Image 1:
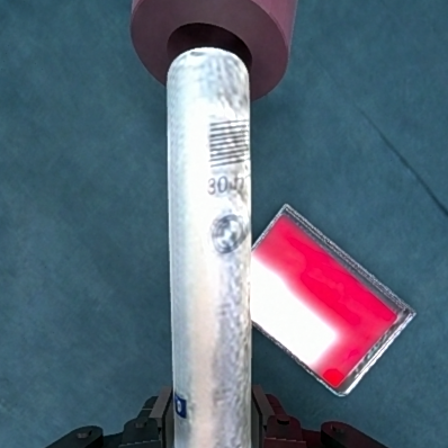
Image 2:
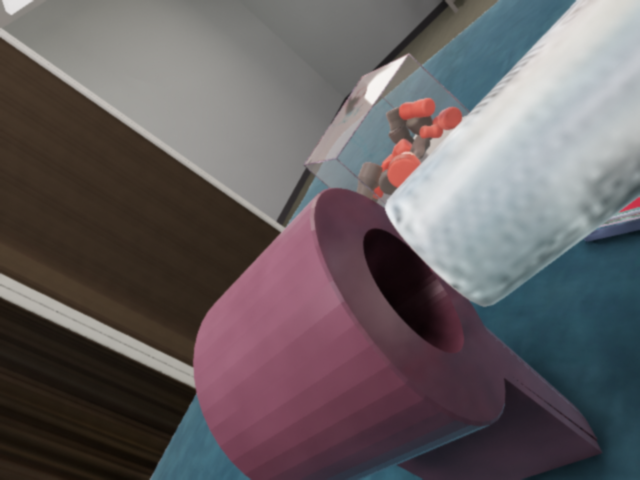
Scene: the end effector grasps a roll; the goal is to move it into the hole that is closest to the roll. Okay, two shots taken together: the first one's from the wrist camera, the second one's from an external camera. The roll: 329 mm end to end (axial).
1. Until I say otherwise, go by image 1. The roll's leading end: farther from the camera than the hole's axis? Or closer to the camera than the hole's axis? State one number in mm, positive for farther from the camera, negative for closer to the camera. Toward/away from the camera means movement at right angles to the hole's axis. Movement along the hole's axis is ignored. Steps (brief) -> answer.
Image 1: leading end at (207, 76), hole at (209, 59)
Image 2: leading end at (432, 253), hole at (414, 284)
Let g be the gap along the axis, d the offset away from image 1's camera, and s the offset to the right in image 1
s ≈ 0.1 mm
In image 1 it looks 5.6 mm out along the axis: 0.83 g + 0.56 d = 5.6
In image 2 it looks -3.3 mm across the axis (down is positive): 0.84 d - 0.54 s = -3.3
Solving: g = 9.4 mm, d = -3.9 mm
Final answer: -3.9
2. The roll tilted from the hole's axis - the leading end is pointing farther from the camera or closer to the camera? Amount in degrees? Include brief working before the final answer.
If it were straight, the roll would be seen about 58° from end-on
It's seen about 57° from end-on
Its back end leans 58 - 57 = 1° closer to the camera, so its leading end points farther from the camera
Final answer: 1° farther
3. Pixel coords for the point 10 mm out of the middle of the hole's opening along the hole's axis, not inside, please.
(206, 83)
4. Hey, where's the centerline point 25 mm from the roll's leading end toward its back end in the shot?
(208, 136)
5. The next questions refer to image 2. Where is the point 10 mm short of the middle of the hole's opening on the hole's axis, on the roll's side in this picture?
(445, 261)
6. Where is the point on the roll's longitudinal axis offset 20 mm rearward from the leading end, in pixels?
(497, 194)
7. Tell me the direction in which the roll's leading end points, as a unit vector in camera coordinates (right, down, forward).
[-0.64, 0.69, 0.34]
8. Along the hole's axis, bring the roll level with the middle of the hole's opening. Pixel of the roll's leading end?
(404, 275)
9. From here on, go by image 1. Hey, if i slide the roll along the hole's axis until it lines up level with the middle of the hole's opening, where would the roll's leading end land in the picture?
(211, 53)
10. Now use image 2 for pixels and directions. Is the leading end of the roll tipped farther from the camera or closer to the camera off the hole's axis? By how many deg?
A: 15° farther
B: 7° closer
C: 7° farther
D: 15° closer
B
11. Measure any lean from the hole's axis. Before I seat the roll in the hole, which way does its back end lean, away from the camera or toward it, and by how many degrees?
Away from the camera, by 7 degrees.
